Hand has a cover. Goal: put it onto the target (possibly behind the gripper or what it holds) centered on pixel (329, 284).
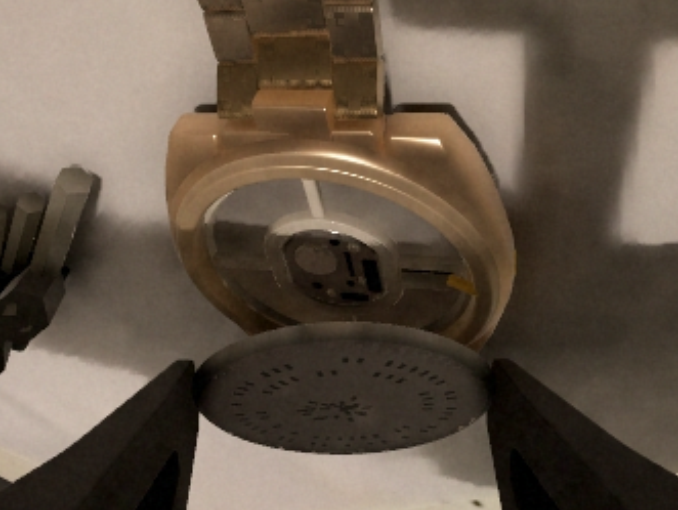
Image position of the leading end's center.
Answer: [344, 393]

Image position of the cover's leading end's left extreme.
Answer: [192, 387]

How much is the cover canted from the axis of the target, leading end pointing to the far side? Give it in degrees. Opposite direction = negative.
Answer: -2

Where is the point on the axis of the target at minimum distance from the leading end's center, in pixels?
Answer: [320, 317]

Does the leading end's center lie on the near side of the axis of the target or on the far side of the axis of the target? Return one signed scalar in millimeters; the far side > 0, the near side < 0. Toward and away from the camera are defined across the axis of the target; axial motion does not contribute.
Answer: 22

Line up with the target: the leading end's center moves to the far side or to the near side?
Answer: Near side

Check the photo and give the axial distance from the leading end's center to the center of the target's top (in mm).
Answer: 6

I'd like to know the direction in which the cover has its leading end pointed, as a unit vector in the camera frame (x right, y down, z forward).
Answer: [-0.01, -0.74, 0.67]

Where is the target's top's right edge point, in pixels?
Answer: [489, 325]
